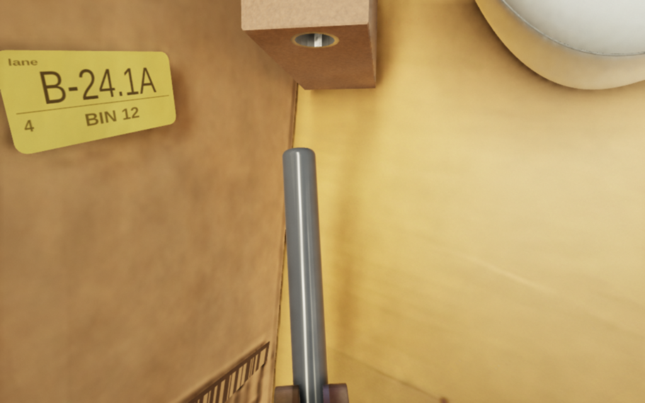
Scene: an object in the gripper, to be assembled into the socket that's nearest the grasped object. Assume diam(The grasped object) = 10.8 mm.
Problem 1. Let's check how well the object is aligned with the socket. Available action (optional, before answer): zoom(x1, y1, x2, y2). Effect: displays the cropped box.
zoom(110, 0, 390, 280)
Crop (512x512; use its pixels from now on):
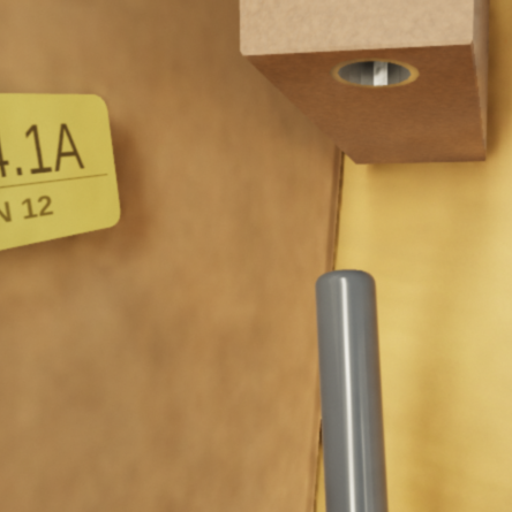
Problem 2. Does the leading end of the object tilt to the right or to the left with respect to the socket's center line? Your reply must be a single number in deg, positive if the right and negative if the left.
-3
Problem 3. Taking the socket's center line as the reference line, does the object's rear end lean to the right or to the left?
right
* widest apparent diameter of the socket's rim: 72 px
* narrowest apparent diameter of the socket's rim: 24 px
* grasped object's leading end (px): (345, 274)
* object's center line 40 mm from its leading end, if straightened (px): (344, 492)
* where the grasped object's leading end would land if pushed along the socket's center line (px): (345, 86)
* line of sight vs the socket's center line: 72°
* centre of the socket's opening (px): (374, 74)
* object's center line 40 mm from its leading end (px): (356, 500)
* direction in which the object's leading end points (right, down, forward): [-0.06, -0.99, 0.10]
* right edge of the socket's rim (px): (411, 74)
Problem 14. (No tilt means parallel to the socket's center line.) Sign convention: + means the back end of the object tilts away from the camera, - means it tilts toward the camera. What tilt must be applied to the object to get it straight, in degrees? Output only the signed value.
+11
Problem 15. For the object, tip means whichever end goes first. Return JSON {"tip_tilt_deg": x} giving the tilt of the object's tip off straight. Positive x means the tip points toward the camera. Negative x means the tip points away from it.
{"tip_tilt_deg": -11}
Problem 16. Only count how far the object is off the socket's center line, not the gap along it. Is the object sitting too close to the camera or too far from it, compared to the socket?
Too far
